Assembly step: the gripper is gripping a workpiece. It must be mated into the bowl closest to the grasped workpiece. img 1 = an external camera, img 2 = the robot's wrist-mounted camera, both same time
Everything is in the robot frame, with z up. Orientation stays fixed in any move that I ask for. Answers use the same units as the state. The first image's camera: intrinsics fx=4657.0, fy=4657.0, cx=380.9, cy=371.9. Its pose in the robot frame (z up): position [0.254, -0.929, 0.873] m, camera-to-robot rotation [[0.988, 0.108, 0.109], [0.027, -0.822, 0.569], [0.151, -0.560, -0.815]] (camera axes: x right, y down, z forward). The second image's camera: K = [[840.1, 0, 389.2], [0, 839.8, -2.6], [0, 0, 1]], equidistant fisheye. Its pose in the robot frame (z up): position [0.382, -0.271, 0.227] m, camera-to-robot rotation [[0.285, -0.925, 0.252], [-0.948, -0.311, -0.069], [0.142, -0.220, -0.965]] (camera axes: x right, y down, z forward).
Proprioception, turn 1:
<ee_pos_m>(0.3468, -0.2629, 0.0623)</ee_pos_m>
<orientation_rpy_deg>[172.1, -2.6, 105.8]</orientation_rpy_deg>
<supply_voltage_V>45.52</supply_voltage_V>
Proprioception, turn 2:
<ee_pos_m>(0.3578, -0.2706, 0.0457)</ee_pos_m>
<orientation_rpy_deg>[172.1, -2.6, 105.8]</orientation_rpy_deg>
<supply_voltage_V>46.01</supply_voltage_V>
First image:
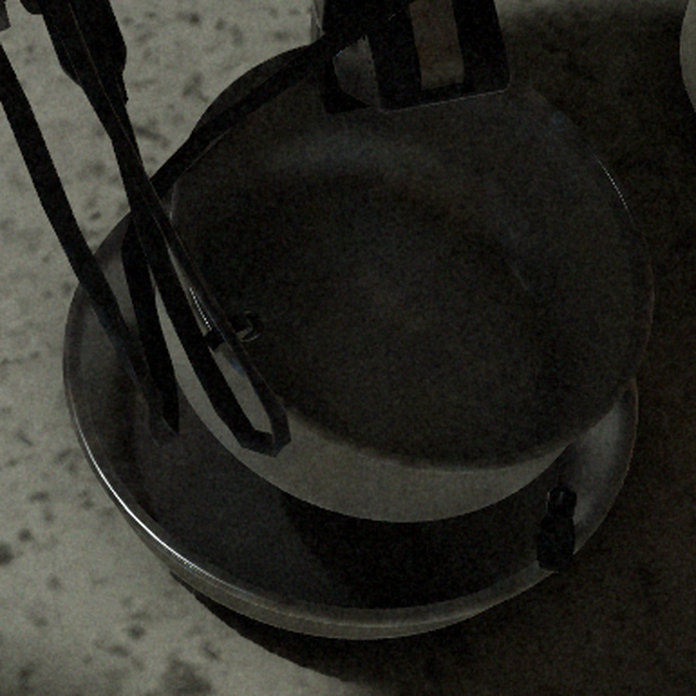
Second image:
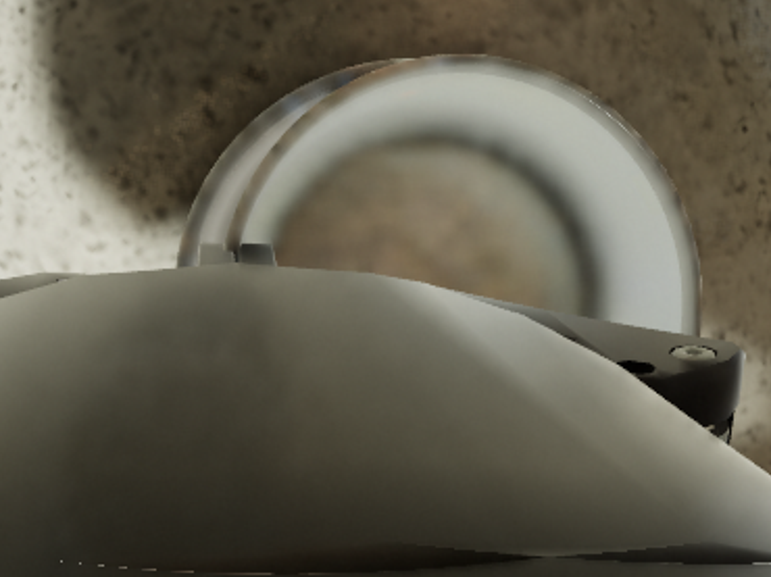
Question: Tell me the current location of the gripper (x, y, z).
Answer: (0.3578, -0.2706, 0.0457)
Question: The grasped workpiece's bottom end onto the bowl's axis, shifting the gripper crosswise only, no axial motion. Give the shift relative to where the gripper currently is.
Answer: (0.0001, -0.0004, 0.0000)
